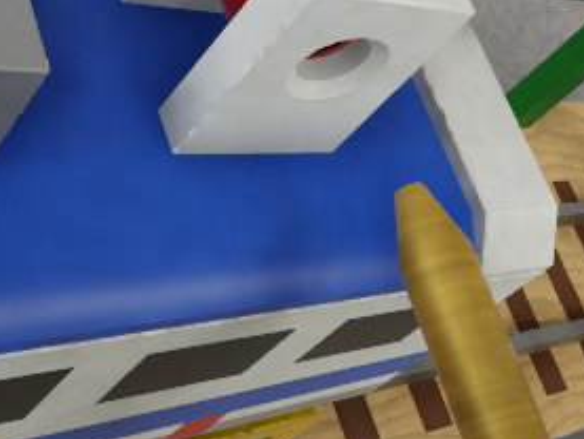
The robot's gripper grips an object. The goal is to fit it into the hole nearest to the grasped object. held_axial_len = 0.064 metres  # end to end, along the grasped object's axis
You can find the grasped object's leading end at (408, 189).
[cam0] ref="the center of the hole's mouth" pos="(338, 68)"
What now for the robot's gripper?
Move the object 2.2 mm to the left and 4.2 mm nearer to the camera. Then slide it straight in.
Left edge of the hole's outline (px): (293, 85)
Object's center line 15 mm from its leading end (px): (459, 319)
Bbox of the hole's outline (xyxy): [292, 41, 383, 93]
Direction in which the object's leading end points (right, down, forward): [-0.38, -0.86, 0.34]
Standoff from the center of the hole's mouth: 14.4 mm
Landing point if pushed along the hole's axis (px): (363, 77)
